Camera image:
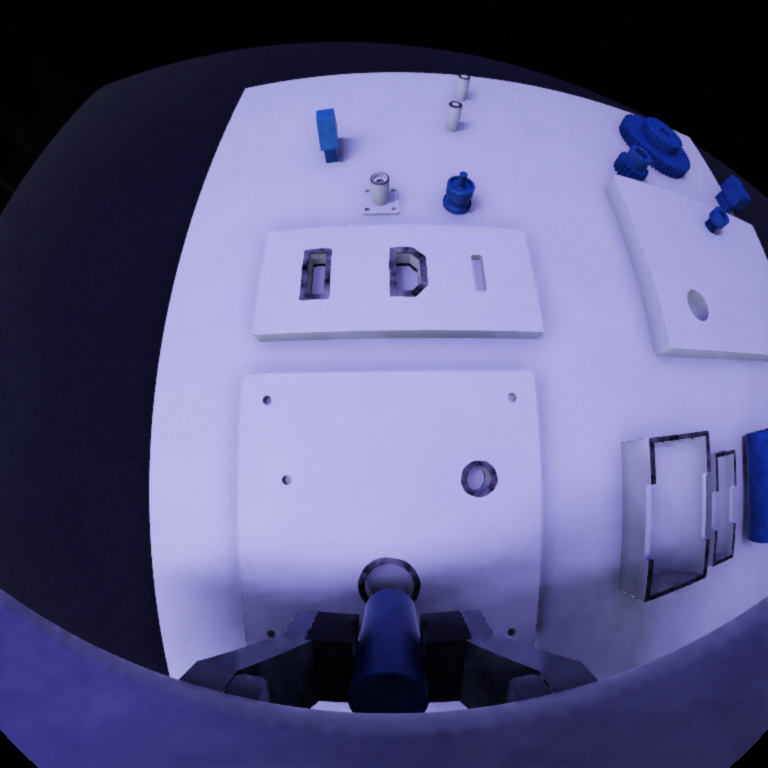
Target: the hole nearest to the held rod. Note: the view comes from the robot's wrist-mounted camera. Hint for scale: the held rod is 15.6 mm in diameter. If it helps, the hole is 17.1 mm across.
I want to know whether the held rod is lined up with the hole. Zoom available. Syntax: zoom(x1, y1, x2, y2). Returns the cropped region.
zoom(280, 510, 470, 700)
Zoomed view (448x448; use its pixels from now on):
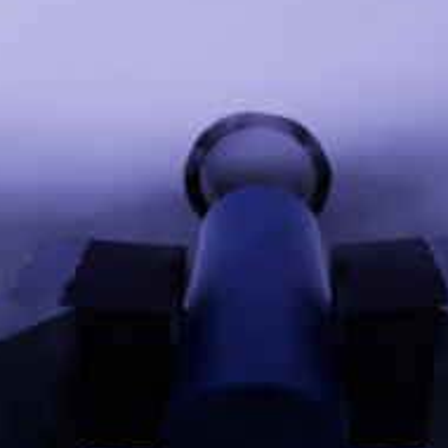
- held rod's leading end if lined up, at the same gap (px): [257, 212]
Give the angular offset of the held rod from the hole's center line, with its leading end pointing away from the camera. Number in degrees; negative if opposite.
-1
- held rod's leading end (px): [260, 235]
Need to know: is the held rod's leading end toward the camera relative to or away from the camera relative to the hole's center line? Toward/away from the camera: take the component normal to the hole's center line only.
away
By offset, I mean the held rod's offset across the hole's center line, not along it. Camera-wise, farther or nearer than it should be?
Farther
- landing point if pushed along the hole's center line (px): [260, 201]
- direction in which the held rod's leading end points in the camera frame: [0.02, 0.21, 0.98]
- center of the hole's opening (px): [257, 180]
